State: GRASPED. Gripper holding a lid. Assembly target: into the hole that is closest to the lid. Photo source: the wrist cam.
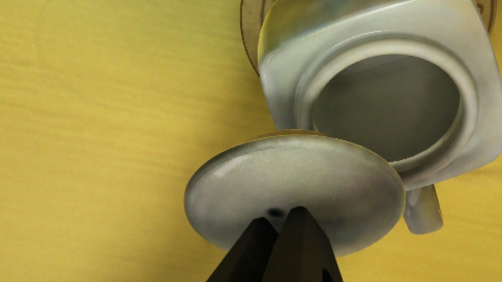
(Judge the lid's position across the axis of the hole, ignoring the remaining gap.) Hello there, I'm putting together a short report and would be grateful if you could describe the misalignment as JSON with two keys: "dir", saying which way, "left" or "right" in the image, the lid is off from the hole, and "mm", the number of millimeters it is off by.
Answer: {"dir": "left", "mm": 26}
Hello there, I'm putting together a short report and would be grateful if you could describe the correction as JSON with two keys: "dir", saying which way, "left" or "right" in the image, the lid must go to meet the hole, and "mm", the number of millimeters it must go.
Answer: {"dir": "right", "mm": 26}
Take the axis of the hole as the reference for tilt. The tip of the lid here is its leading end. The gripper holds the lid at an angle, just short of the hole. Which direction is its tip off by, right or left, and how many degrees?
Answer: Left, 2 degrees
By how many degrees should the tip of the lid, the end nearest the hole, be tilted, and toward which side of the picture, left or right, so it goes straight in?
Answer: 2° to the right
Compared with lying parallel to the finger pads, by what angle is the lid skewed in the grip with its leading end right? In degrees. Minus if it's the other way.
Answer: 0
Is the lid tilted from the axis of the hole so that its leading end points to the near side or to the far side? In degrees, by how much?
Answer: near side, 14°
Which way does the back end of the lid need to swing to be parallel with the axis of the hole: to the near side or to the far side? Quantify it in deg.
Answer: near side, 14°
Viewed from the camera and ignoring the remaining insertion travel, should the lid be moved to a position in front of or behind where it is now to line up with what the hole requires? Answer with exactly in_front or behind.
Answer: in_front
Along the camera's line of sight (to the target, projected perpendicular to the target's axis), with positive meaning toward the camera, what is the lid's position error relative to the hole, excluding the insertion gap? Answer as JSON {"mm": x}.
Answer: {"mm": -6}
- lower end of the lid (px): (291, 172)
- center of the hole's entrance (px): (387, 121)
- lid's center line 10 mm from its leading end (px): (293, 204)
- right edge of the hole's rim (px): (466, 116)
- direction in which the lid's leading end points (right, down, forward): [0.01, -0.73, 0.68]
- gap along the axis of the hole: 12 mm
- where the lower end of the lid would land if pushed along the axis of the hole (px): (293, 146)
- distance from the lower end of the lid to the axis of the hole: 27 mm
